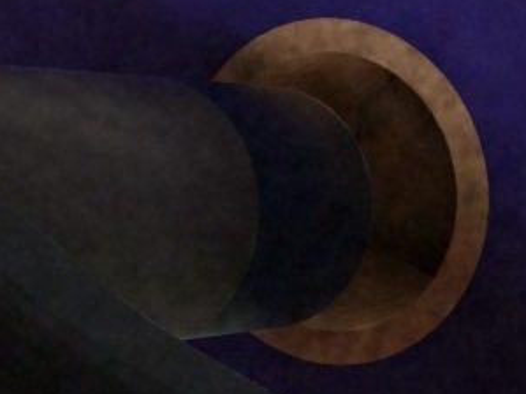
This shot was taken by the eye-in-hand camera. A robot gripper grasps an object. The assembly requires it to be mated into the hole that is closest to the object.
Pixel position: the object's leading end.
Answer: [269, 206]
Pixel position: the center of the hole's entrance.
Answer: [328, 191]
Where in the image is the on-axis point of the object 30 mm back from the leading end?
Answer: [93, 211]
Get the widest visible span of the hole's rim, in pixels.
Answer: 282 px
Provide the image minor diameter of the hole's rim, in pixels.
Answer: 247 px
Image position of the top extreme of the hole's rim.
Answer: [301, 54]
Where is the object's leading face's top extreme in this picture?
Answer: [251, 88]
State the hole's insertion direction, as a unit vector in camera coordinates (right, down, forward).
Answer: [0.47, -0.02, 0.88]
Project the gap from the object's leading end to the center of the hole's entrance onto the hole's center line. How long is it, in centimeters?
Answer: 0.71 cm
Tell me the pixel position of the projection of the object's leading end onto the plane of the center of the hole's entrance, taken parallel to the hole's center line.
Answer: [302, 199]
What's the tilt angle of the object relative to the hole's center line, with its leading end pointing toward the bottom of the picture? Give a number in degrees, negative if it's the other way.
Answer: 5
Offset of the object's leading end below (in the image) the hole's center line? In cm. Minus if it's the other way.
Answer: 0.03
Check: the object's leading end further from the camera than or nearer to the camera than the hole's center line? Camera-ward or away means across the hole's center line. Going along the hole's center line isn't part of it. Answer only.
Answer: further
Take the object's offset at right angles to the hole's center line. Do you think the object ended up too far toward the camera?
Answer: No
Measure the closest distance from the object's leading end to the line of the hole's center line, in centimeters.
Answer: 0.31 cm
